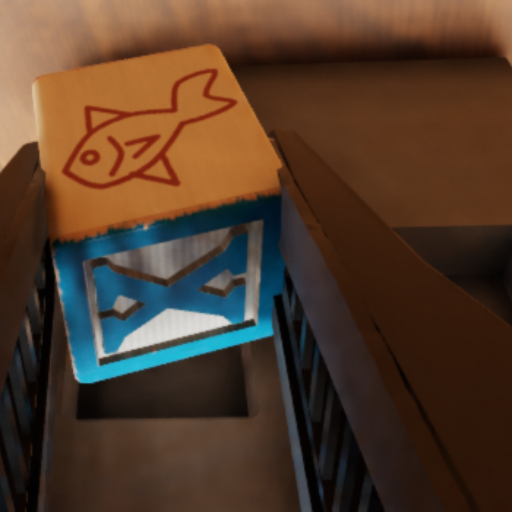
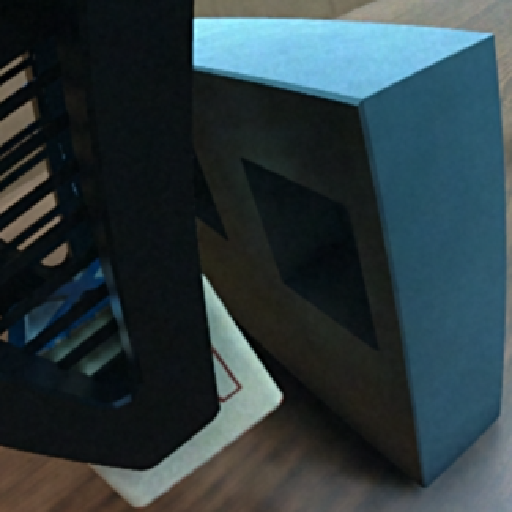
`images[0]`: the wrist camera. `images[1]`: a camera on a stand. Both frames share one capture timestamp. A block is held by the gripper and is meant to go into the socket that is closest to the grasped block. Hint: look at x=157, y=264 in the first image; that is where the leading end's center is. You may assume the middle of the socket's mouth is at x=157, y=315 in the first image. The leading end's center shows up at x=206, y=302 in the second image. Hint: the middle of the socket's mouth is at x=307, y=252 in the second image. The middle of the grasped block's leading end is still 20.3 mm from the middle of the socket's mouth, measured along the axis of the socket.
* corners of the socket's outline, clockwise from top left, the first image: x=77, y=235, x=235, y=231, x=259, y=417, x=60, y=419
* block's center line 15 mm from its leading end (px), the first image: x=153, y=199
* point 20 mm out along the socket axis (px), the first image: x=153, y=251
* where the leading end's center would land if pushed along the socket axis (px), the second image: x=302, y=241
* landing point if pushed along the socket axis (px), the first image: x=161, y=328
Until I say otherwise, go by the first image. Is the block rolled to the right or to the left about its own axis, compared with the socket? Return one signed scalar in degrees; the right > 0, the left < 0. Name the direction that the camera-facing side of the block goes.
13
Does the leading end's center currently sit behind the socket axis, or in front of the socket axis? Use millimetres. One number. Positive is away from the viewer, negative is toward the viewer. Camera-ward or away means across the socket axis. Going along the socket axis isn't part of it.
-2
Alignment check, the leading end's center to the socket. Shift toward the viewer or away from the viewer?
away
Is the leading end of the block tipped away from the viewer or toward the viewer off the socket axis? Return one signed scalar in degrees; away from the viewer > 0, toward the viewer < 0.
-5
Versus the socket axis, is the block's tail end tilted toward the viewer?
no
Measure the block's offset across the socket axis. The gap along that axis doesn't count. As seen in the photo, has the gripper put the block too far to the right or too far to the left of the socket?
It has put it too far to the right.
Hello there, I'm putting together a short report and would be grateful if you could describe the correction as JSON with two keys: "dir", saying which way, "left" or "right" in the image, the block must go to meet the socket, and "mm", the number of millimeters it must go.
{"dir": "left", "mm": 1}
